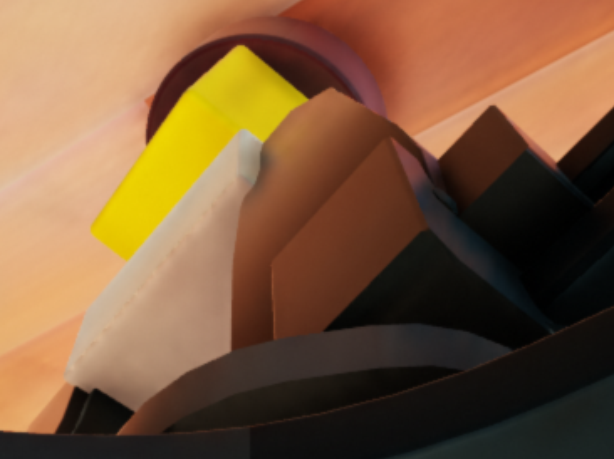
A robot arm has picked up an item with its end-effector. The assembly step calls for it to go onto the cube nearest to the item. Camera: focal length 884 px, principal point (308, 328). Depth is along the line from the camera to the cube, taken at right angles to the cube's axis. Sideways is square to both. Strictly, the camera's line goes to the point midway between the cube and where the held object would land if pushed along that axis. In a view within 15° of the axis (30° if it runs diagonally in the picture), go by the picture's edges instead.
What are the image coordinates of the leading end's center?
(260, 297)
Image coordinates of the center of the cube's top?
(213, 227)
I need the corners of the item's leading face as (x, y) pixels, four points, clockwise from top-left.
(242, 124), (436, 283), (275, 438), (84, 311)
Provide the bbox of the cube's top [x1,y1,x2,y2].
[83, 85, 353, 348]
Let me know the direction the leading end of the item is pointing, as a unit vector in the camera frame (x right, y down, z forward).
[-0.05, -0.50, 0.87]
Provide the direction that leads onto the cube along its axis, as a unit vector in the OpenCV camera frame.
[0.18, -0.50, 0.85]
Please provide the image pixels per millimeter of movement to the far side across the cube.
6.2
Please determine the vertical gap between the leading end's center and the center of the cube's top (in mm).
25.7
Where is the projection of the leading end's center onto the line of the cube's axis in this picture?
(153, 314)
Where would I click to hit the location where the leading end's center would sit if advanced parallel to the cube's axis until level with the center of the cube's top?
(303, 210)
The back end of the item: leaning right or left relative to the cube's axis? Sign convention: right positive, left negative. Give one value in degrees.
11.3
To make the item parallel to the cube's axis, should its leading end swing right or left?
Right
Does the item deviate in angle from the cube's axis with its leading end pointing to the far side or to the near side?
Far side
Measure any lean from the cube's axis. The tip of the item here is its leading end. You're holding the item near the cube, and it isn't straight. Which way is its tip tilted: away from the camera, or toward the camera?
away
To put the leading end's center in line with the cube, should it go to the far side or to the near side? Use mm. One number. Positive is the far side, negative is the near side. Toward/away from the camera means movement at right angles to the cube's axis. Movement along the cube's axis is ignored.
9.6
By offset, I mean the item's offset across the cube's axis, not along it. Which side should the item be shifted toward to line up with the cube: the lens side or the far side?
the far side
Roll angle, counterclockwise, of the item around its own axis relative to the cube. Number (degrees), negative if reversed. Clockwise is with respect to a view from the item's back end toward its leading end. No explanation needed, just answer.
-3.5
